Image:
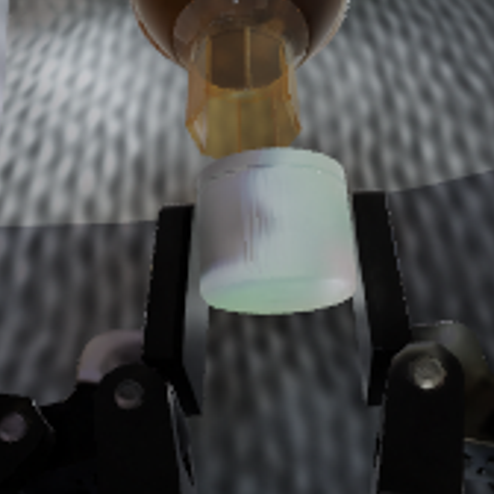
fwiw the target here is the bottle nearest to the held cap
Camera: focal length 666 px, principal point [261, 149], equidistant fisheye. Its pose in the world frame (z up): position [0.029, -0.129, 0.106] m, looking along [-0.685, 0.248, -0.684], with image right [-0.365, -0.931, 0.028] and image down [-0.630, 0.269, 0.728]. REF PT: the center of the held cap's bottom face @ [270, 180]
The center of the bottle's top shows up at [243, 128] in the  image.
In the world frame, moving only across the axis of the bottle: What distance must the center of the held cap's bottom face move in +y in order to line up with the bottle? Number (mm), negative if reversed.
5.6
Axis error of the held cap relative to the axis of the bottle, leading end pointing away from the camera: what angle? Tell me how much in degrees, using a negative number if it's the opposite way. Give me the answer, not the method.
-18
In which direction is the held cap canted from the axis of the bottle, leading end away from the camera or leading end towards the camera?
towards
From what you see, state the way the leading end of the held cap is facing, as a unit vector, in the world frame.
[0.28, -0.10, -0.95]
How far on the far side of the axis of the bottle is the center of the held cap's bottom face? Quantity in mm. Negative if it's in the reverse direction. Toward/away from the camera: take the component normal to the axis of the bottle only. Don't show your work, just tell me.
-1.8
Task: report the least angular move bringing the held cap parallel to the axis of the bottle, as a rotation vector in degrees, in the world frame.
[6, 17, 0]
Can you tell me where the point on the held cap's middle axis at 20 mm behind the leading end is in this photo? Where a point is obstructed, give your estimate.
[274, 275]
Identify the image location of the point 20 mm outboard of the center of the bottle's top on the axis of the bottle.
[244, 198]
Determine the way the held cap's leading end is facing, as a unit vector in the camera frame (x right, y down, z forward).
[-0.03, -0.90, 0.43]
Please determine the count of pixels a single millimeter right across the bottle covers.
4.5
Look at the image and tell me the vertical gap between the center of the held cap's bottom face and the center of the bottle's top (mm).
16.9 mm
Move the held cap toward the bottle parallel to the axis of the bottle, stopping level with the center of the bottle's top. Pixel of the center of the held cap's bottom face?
[267, 121]
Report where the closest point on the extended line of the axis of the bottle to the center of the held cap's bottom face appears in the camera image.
[244, 186]
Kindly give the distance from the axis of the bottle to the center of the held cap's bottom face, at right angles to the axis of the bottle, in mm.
5.6 mm
